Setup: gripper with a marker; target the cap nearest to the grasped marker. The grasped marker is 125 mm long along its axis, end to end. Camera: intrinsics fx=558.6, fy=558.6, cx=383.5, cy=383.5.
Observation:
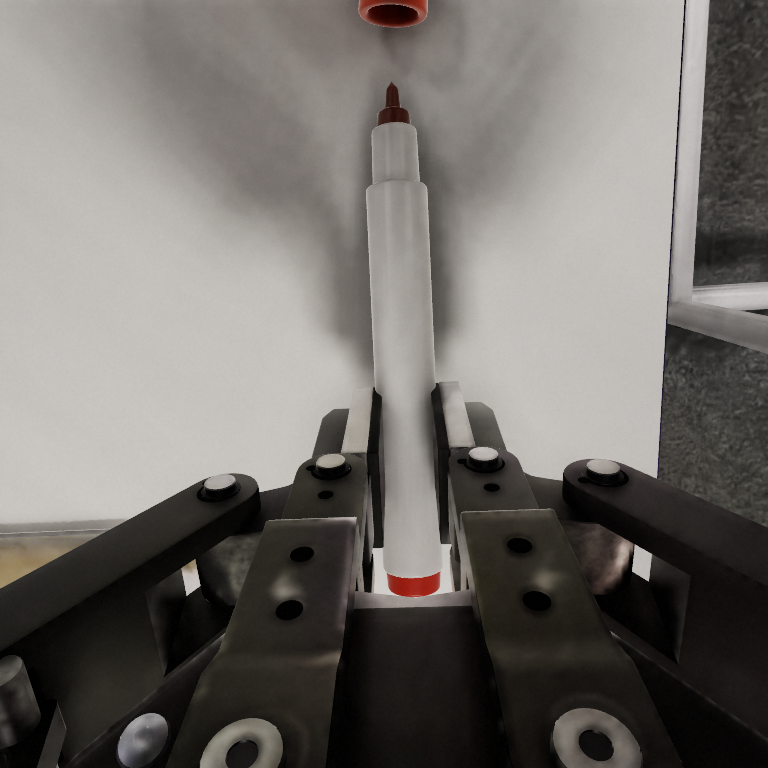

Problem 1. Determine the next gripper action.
Swing the marker's back end 5° left and 13° to the far side, pivoting on its leading end. Then guide it straight in.

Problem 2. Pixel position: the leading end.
x=391, y=81

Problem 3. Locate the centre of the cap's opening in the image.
x=392, y=15

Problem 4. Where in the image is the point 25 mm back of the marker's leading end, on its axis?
x=396, y=184

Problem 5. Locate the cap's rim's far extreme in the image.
x=392, y=25

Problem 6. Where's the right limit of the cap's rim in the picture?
x=418, y=16

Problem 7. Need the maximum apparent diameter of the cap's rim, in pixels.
50

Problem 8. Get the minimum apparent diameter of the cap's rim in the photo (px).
20

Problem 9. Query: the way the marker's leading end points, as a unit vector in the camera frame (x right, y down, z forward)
[-0.05, -1.00, -0.03]

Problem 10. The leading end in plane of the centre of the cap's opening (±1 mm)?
no

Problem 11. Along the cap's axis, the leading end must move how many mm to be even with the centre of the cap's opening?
14 mm

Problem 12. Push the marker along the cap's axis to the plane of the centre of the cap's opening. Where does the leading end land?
x=394, y=14

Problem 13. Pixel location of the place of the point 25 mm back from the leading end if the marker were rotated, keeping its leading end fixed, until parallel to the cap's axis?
x=387, y=189
